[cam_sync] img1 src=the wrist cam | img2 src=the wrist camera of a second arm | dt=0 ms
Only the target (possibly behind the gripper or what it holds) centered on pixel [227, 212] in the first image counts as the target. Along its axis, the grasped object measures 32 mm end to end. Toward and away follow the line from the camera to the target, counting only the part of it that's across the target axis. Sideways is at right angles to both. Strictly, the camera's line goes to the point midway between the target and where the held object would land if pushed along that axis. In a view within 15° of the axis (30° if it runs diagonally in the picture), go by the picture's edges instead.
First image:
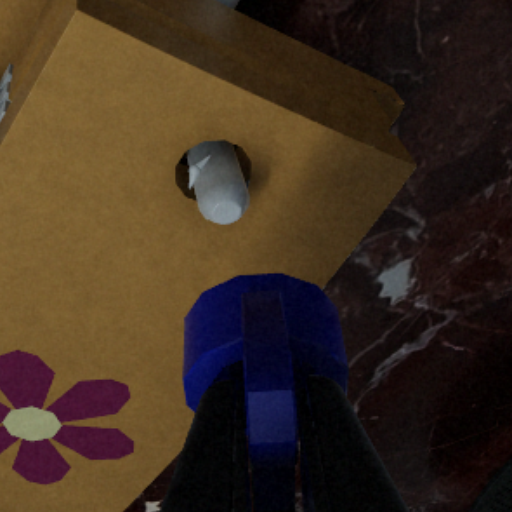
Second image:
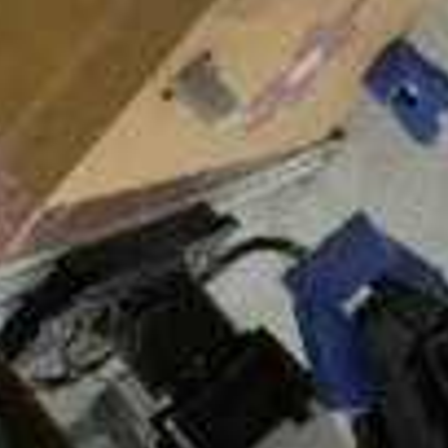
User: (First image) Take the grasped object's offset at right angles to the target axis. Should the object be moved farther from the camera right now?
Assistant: Yes
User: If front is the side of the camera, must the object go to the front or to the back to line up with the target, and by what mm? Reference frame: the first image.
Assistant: To the back, 4 mm.
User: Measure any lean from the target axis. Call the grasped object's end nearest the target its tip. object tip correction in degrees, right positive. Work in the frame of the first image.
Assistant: -8
